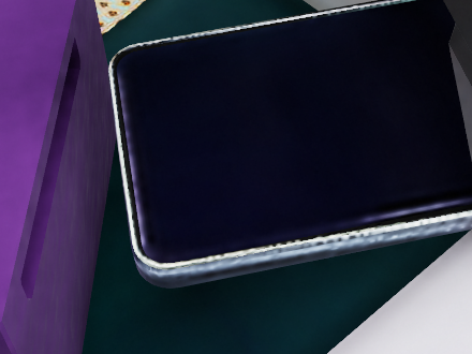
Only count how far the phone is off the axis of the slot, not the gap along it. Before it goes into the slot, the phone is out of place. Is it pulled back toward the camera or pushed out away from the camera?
Pushed out

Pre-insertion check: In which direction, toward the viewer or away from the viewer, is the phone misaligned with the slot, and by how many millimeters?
Away from the viewer, 5.9 mm

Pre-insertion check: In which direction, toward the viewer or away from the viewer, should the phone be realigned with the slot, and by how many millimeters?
Toward the viewer, 5.9 mm

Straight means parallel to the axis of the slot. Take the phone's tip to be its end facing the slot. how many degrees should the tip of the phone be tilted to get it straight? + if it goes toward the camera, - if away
-7°

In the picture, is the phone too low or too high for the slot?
It's too low in the picture.

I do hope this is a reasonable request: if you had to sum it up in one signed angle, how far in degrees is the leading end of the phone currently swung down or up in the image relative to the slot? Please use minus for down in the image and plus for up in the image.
-11°
